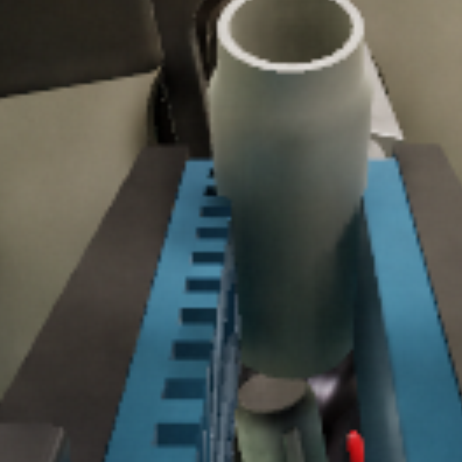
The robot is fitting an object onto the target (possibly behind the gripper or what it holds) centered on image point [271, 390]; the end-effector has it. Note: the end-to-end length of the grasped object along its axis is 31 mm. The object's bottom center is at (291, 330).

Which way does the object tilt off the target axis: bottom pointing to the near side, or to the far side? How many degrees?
Far side, 20°
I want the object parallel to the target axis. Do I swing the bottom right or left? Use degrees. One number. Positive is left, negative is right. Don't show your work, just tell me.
-6
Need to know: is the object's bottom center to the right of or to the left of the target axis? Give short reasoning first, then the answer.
Bottom at (291, 330), target at (271, 390)
Gap along the axis ≈ 5.6 mm
Pushed straight on, it lands at (301, 384)
Its miss has a component of 30.4 px right
Scale that way ≈ 11.62 px/mm
Offset = 30.4 / 11.62 = 2.6 mm
=> Right
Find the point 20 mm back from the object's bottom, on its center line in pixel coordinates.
(290, 150)
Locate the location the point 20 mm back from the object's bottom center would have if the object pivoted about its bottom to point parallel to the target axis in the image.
(250, 106)
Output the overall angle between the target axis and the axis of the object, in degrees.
20°
